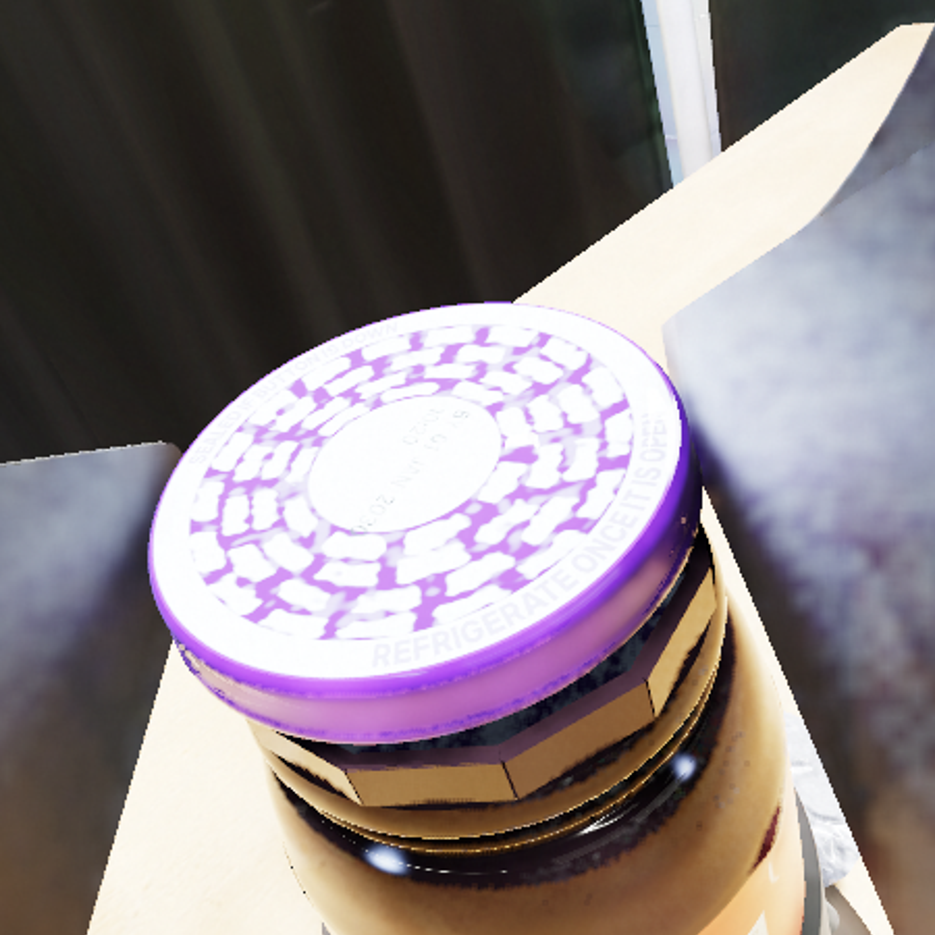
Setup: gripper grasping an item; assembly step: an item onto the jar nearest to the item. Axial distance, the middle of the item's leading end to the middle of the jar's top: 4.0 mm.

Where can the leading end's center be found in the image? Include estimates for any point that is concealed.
(419, 501)
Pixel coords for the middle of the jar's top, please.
(447, 547)
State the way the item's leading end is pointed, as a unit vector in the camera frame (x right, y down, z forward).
[0.30, 0.77, 0.56]
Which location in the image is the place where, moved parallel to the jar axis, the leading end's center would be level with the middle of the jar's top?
(428, 524)
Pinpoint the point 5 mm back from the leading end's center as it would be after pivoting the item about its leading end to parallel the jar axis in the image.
(407, 470)
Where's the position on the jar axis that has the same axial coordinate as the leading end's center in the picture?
(438, 523)
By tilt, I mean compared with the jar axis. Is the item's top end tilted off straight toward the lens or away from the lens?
Toward the lens, 2.6 degrees.
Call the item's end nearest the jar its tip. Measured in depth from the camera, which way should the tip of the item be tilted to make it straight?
Toward the camera
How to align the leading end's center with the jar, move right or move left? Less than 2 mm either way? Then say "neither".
neither
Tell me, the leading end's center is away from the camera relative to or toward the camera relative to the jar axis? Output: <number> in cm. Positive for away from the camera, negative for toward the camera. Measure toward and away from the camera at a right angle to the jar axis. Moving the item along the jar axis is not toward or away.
+0.5
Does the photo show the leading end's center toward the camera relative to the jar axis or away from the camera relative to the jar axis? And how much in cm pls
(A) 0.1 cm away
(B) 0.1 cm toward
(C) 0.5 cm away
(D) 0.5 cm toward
C
